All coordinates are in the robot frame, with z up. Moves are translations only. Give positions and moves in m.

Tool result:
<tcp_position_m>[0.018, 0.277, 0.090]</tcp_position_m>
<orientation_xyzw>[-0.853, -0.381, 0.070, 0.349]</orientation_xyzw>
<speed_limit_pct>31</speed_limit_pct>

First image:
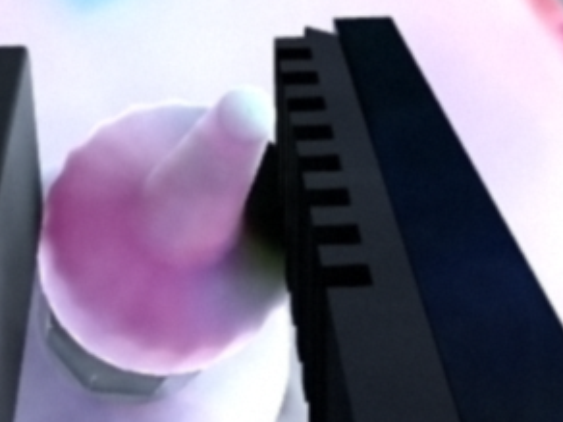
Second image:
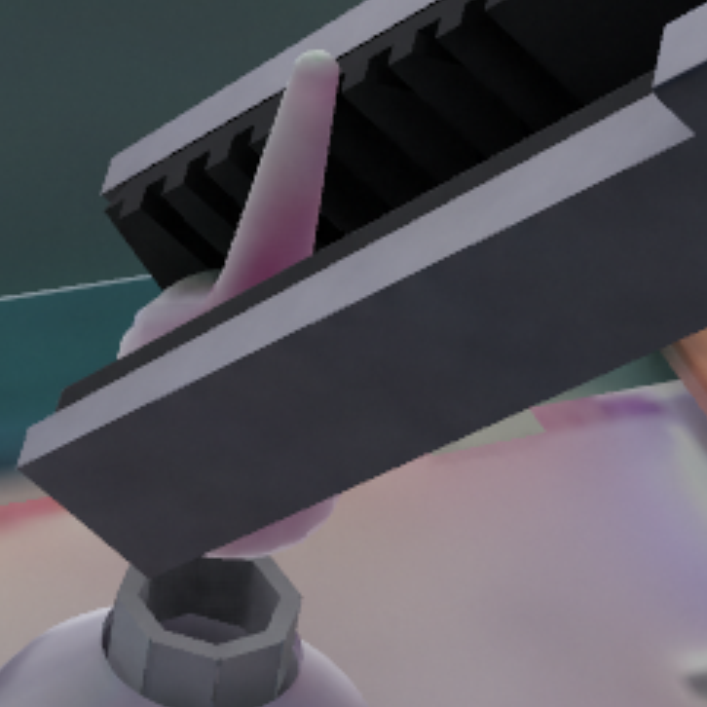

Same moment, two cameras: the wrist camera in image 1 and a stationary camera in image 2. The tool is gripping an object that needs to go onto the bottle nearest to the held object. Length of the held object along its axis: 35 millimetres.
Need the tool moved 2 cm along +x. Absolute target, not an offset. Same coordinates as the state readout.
[0.038, 0.277, 0.090]
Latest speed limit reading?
31%
